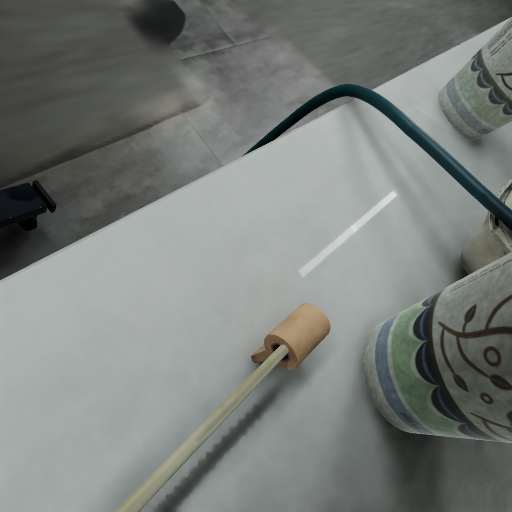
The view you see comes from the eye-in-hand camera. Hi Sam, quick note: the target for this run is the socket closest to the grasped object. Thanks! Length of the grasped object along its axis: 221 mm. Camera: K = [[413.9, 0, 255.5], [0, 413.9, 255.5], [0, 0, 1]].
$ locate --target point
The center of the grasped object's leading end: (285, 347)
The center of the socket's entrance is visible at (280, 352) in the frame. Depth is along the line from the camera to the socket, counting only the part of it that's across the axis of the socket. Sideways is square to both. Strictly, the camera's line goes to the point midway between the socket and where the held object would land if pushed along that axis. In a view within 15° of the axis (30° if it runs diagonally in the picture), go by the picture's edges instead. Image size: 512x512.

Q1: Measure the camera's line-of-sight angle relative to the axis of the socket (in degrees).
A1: 57.7

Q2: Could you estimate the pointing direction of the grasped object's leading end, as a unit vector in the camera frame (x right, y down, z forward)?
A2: [0.65, -0.51, 0.57]

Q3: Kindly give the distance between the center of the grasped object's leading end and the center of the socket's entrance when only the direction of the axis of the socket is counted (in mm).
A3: 1.3

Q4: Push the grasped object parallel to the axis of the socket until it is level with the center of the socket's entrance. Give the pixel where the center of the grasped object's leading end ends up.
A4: (287, 345)

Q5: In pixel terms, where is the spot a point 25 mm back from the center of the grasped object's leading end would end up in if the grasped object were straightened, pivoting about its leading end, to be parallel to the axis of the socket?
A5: (242, 389)

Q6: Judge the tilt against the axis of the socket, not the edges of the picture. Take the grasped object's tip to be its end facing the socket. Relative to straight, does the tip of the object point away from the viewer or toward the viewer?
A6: toward

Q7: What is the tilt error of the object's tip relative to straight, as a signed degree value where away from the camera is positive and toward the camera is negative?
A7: -4.0°

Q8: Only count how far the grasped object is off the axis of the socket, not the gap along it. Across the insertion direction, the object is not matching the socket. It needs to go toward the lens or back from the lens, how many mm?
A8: Back from the lens, 7.1 mm.

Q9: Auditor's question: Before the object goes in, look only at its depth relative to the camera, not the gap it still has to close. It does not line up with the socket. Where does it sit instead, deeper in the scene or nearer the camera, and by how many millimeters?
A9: Nearer the camera, 7.1 mm

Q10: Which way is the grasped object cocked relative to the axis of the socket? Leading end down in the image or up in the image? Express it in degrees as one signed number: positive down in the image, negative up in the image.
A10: -1.5

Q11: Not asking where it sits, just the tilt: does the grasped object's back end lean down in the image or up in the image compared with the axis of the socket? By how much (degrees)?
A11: 1.5 degrees down
